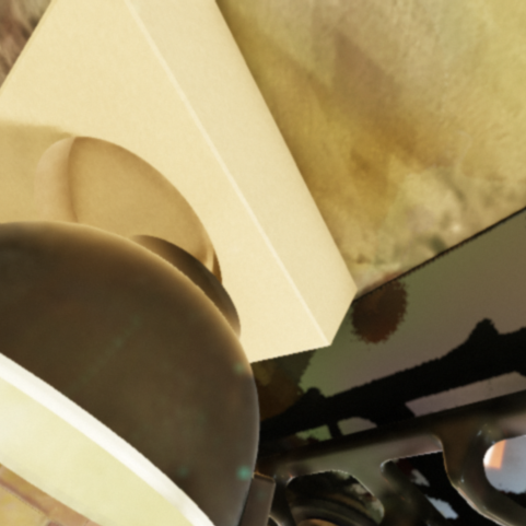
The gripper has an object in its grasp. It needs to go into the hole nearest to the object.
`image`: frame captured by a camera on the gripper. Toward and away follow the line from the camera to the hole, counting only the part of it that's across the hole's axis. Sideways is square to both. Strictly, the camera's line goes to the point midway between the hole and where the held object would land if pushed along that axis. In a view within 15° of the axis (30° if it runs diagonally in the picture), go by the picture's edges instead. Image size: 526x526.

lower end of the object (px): [174, 303]
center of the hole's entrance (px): [127, 255]
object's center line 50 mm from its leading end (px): [83, 414]
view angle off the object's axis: 56°
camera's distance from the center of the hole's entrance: 20.4 cm
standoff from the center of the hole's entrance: 29.9 mm
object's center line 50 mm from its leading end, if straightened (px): [85, 409]
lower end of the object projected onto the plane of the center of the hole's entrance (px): [214, 256]
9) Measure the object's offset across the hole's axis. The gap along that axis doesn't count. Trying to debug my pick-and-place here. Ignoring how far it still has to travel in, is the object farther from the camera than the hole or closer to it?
Closer
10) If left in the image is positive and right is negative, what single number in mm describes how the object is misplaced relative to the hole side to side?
-23.8 mm
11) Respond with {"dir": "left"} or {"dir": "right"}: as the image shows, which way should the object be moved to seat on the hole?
{"dir": "left"}
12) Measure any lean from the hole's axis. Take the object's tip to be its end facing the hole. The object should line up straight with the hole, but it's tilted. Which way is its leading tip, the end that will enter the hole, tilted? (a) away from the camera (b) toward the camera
b
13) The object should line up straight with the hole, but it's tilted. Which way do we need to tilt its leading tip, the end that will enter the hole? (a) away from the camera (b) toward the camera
a
